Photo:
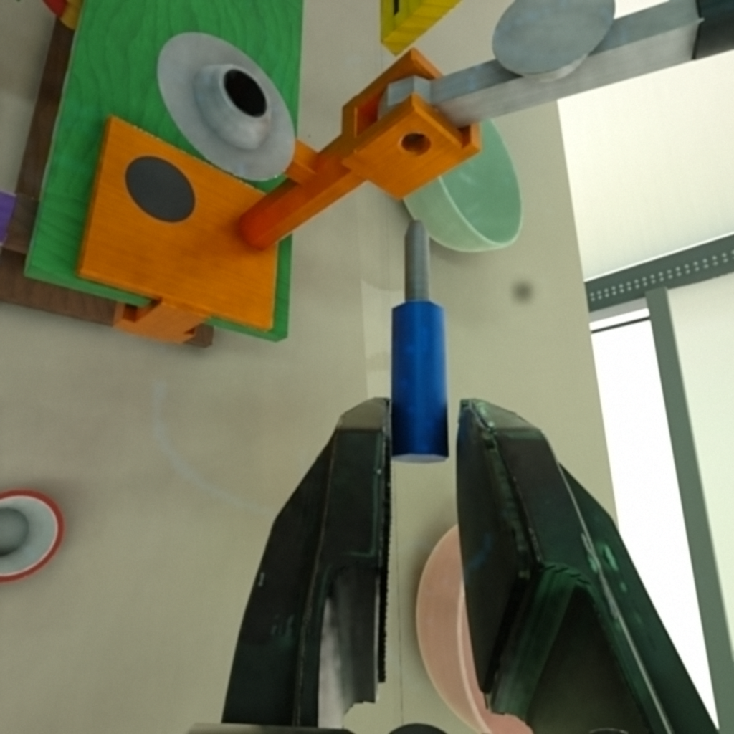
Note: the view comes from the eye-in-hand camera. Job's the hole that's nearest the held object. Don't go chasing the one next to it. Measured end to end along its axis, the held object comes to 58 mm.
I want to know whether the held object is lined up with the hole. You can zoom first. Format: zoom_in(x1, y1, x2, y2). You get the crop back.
zoom_in(280, 70, 570, 360)
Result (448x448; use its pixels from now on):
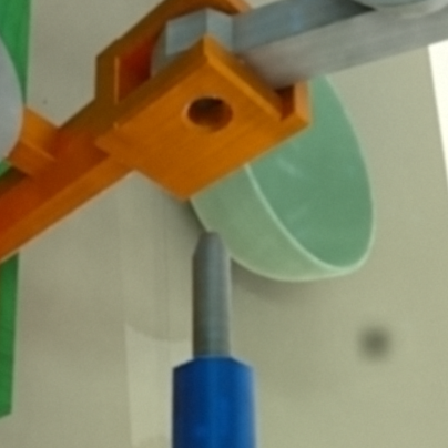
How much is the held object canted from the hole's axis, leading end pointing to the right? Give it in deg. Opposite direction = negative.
0
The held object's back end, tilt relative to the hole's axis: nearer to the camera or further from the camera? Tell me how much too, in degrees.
Nearer, 4 degrees
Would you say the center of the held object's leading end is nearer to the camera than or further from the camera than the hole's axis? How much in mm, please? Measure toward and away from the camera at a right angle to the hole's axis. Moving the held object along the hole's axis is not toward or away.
Further, 5.3 mm
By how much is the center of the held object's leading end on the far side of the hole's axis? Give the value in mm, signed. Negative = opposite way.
5.3
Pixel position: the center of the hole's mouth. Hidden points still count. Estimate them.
[207, 115]
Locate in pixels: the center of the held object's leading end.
[210, 236]
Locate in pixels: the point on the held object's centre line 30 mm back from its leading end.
[212, 408]
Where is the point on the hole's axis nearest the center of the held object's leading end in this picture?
[209, 217]
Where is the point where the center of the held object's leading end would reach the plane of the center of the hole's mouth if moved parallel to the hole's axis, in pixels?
[208, 137]
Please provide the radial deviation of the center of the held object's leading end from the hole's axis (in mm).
5.3 mm
